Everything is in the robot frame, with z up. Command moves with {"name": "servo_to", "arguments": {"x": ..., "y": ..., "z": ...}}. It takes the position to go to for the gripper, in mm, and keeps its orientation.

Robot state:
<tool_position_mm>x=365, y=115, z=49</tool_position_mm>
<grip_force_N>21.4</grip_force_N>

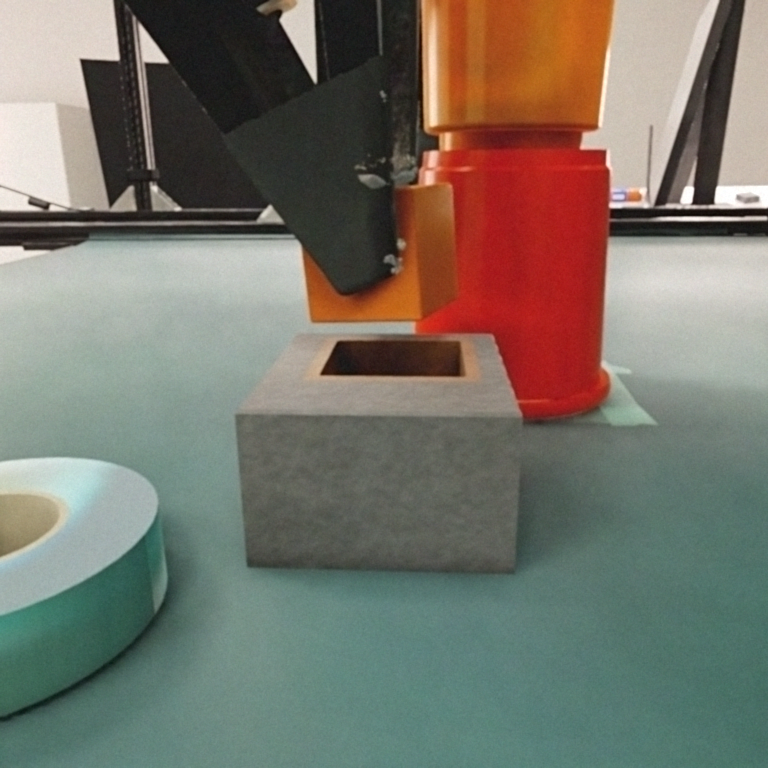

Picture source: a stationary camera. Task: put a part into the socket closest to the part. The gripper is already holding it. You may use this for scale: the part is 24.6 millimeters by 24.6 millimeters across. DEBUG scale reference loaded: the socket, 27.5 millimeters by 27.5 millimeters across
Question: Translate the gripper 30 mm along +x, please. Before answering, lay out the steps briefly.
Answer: Now at x=365, y=115, z=49
Move by x=30, y=0, z=0
x: 365 + 30 = 395
y: 115 + 0 = 115
z: 49 + 0 = 49
Answer: {"name": "servo_to", "arguments": {"x": 395, "y": 115, "z": 49}}
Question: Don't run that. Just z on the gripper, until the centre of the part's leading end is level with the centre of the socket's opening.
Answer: {"name": "servo_to", "arguments": {"x": 365, "y": 115, "z": 41}}
